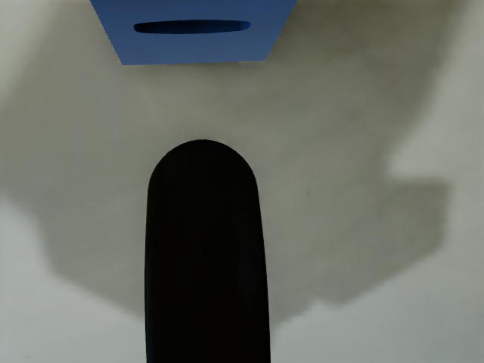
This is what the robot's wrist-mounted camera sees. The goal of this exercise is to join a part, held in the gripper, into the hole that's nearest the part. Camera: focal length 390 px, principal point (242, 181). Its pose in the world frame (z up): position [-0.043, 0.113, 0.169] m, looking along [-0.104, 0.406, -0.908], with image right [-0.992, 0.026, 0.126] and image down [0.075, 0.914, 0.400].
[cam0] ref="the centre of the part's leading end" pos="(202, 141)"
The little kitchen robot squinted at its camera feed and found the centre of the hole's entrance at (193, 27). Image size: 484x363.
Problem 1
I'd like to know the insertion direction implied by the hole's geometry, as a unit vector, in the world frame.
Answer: [0.00, -0.90, -0.44]
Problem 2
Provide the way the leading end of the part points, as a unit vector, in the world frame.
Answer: [-0.05, -0.68, -0.74]
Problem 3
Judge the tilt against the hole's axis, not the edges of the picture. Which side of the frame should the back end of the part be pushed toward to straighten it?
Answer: Right
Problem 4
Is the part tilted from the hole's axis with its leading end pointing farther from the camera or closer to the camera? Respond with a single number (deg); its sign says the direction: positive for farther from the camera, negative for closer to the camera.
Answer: 21
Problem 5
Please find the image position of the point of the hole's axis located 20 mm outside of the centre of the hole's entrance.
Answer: (201, 131)
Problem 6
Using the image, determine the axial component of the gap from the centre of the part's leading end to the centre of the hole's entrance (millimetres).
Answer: 22 mm
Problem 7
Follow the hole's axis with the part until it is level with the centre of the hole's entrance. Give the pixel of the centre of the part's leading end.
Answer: (193, 27)
